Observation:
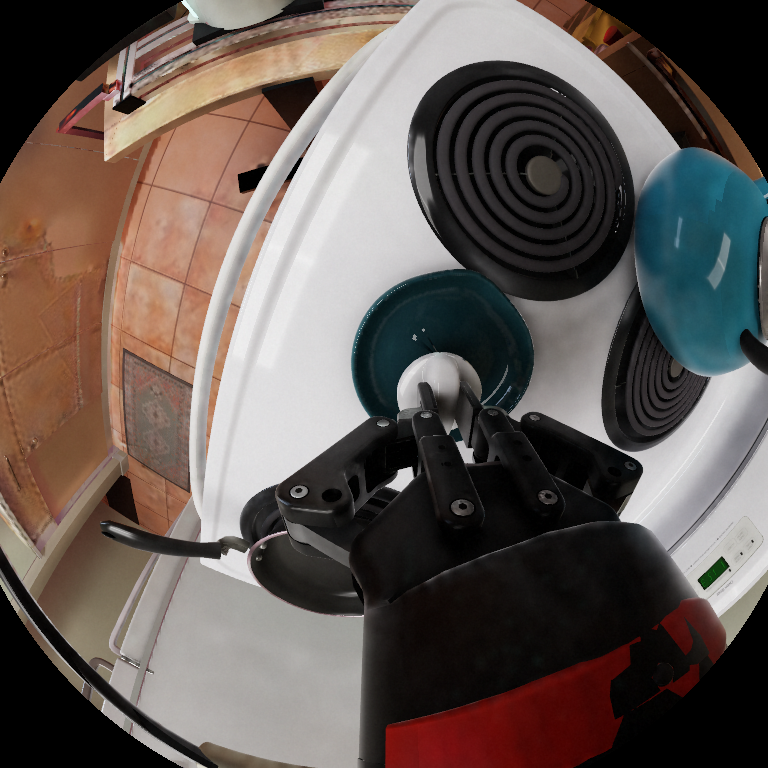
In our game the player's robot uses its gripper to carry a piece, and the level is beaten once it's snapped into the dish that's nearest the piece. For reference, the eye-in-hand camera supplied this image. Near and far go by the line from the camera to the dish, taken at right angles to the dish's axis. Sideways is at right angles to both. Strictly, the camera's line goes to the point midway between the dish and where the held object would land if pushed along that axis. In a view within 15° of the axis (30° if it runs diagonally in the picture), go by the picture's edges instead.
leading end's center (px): x=438, y=392
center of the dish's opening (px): x=449, y=368
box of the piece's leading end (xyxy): [397, 352, 478, 428]
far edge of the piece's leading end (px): x=454, y=423
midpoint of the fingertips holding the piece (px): x=440, y=398
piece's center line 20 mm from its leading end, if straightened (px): x=445, y=409
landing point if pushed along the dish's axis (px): x=432, y=377

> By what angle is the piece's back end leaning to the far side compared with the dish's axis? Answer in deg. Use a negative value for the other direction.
-3

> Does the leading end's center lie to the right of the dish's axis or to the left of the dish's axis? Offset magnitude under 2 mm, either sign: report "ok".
left
